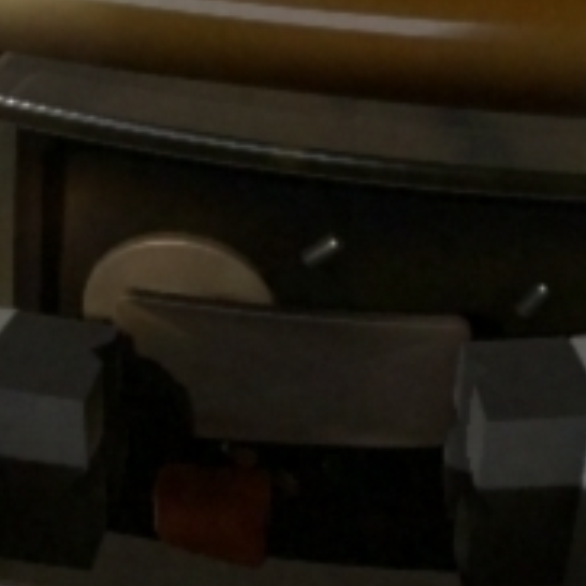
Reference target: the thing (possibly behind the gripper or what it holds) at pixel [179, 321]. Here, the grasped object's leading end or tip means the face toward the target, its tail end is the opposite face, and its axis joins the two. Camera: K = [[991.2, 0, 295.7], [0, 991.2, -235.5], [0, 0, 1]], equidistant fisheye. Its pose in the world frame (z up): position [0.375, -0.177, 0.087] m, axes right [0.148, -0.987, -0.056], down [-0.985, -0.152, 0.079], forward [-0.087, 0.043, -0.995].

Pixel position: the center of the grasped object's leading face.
(290, 367)
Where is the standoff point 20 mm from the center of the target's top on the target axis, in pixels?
(142, 453)
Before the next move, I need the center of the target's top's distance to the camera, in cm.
10.4 cm
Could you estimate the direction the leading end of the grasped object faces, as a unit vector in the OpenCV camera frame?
[0.03, -0.07, 1.00]
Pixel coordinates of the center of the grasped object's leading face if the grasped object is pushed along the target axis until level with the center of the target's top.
(296, 308)
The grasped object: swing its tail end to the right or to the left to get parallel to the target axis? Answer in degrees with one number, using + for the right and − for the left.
-1.3
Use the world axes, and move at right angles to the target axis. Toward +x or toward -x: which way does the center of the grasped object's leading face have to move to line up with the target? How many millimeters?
-x, 4.2 mm
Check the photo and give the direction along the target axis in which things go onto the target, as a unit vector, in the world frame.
[0.00, 0.00, -1.00]
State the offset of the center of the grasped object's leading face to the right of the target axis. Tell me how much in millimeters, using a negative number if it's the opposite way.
11.1
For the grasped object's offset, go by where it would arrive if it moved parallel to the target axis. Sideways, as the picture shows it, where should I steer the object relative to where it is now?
Further left
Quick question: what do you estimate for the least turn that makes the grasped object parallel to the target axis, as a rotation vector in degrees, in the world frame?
[-1, -1, 0]
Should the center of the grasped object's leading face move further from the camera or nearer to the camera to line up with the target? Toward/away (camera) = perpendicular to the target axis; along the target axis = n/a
Further
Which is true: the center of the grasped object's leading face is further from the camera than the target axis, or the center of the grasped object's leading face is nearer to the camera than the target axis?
Nearer
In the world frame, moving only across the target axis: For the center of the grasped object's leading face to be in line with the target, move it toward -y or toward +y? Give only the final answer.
+y
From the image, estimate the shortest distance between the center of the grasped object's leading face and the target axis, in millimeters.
11.9 mm
